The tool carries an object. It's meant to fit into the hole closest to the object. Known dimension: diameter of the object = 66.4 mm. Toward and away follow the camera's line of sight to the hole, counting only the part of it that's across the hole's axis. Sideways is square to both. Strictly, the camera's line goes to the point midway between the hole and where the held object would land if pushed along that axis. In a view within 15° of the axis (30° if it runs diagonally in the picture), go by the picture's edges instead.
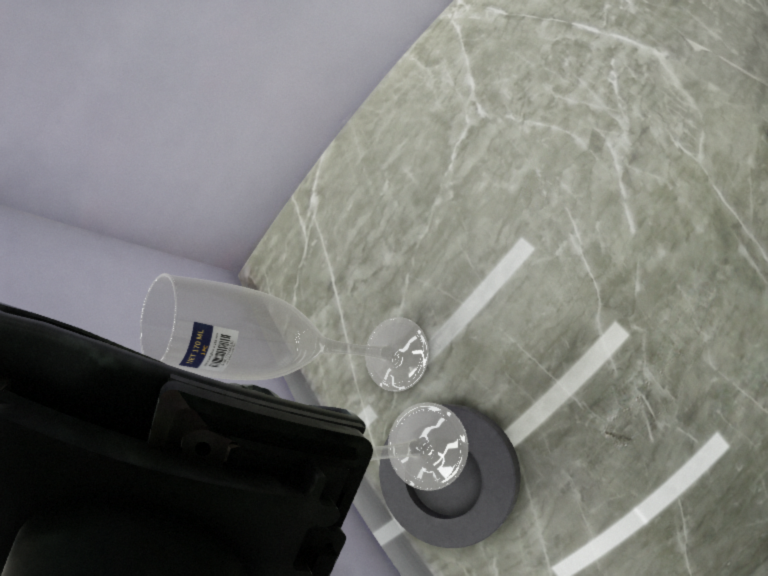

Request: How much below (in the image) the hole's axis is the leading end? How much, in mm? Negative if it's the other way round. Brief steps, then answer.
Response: Leading end at (427,446), hole at (441,479)
Gap along the axis ≈ 22.6 mm
Pushed straight in, it lands at (440,442)
Its miss has a component of 34.6 px toward the top of the picture
Scale that way ≈ 1.23 px/mm
Offset = 34.6 / 1.23 = 28.1 mm
Final answer: -28.1
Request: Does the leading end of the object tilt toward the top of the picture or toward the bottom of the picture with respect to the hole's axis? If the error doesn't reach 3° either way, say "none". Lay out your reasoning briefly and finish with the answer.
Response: Leading end at (427,446)
50 mm back along its center line: (389,451)
If it were straight, that would be at (389,457)
The difference has a component of 5.3 px toward the top of the picture
At about 1.54 px/mm, that's 5.3 / 1.54 = 3.4 mm
Its rear end leans asin(3.4 / 50) = 4° that way, so its leading end points toward the bottom of the picture
Final answer: down
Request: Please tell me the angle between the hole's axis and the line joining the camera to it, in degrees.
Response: 30°
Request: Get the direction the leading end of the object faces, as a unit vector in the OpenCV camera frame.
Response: [0.56, 0.27, 0.78]
